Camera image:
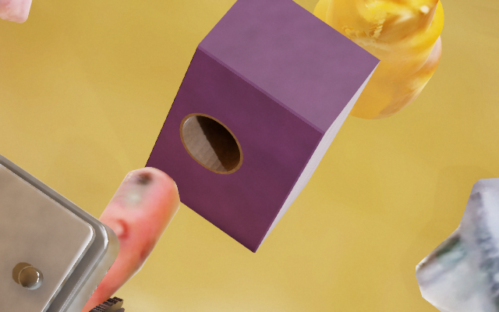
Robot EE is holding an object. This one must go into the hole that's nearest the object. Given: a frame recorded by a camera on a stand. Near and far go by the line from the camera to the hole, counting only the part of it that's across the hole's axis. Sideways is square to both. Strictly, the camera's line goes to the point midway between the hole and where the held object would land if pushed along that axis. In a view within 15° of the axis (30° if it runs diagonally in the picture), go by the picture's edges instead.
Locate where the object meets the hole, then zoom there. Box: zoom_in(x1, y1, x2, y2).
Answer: zoom_in(70, 60, 290, 280)
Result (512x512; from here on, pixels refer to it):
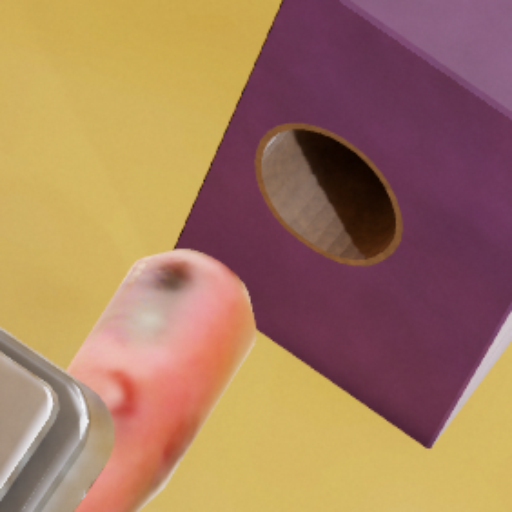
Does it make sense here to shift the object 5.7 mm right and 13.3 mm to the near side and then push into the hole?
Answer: No. Tilt the object's tail end 6° left and 7° to the near side, pivoting on its leading end. Then make that move, and slide it straight in.
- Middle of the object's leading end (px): (208, 281)
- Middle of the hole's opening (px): (328, 195)
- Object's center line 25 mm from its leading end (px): (126, 408)
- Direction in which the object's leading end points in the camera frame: [0.46, -0.74, 0.49]
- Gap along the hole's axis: 17.1 mm
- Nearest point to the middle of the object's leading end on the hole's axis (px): (269, 267)
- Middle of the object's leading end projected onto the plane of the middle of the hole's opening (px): (268, 210)
